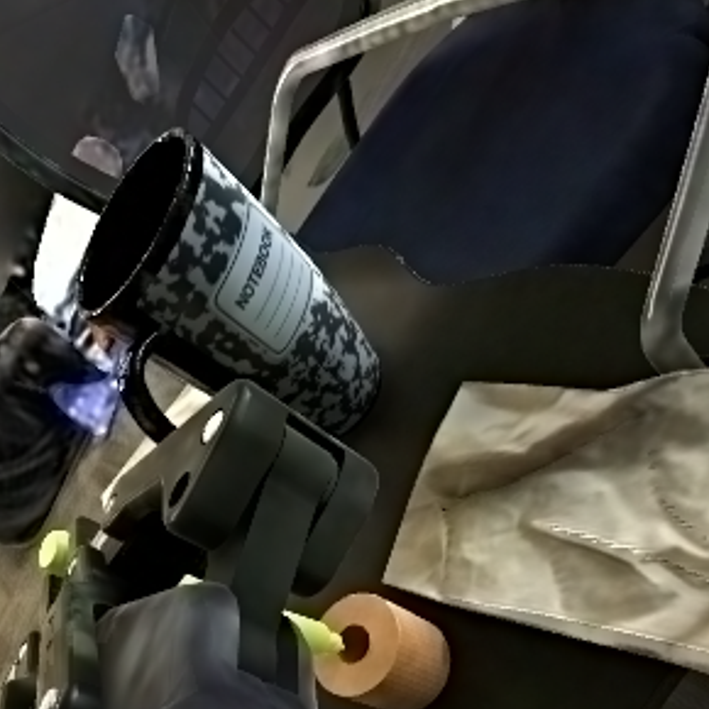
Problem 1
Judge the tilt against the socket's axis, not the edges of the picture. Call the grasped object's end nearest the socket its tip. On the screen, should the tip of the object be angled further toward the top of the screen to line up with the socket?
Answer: No

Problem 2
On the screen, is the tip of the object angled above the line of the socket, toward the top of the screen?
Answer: Yes

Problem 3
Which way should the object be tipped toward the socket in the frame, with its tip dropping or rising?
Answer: dropping

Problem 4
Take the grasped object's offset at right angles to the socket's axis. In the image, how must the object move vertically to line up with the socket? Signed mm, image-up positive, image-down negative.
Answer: +3 mm

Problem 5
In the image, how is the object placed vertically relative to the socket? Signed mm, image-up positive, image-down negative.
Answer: -3 mm

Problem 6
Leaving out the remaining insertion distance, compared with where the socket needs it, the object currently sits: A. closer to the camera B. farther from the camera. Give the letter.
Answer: B

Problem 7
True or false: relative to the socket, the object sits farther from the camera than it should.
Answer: True

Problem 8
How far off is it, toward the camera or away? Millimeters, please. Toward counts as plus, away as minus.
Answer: -3 mm
